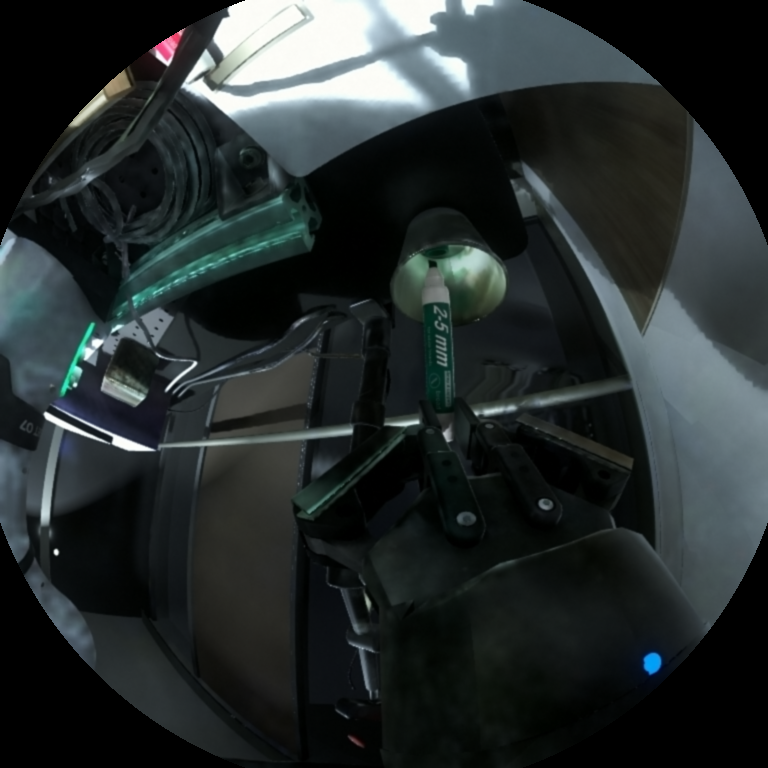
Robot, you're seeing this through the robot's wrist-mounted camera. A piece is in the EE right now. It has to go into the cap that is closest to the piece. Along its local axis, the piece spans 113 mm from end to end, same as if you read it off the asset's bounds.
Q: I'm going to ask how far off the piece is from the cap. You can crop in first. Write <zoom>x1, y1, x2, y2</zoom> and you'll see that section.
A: <zoom>400, 230, 500, 330</zoom>
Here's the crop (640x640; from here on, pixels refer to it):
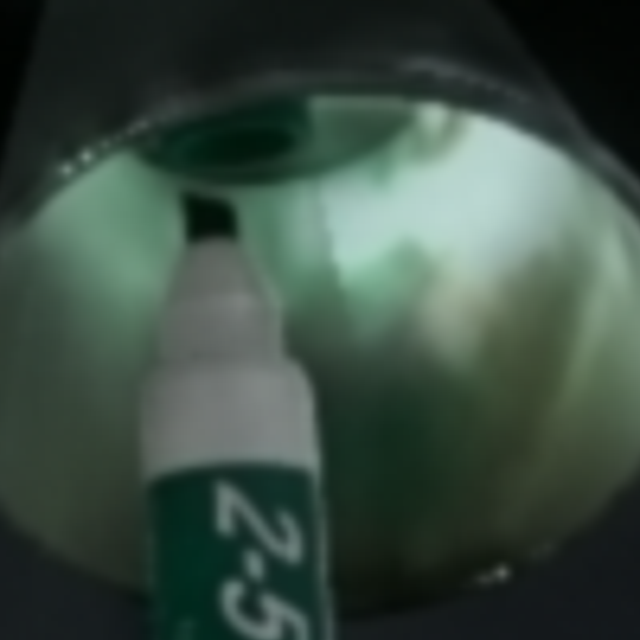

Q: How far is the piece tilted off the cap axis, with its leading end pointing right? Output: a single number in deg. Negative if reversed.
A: 3.8

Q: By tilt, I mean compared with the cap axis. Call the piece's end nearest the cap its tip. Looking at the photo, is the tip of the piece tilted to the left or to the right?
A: To the right.

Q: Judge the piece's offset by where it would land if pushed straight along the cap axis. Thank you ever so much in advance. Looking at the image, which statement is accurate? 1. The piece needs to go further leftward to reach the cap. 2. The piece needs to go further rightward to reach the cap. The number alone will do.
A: 2

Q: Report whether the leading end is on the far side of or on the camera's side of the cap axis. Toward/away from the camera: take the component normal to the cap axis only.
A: camera's side

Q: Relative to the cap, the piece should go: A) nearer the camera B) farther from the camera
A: B
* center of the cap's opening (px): [238, 148]
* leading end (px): [202, 193]
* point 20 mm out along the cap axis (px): [268, 332]
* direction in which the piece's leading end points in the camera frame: [-0.04, -1.00, -0.03]
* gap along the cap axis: 5.6 mm
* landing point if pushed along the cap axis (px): [193, 142]
